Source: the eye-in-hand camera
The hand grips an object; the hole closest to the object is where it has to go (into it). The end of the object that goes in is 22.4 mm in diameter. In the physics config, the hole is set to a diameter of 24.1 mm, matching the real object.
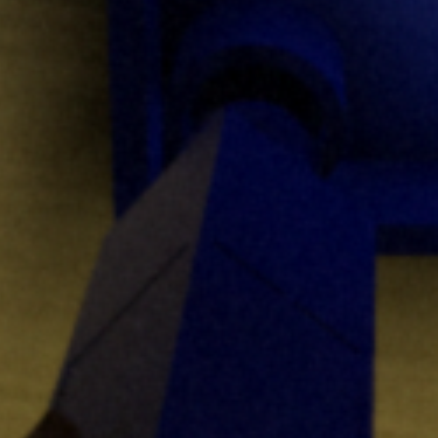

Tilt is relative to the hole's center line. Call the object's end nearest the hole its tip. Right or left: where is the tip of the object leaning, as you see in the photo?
right

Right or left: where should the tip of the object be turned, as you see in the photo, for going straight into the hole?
left
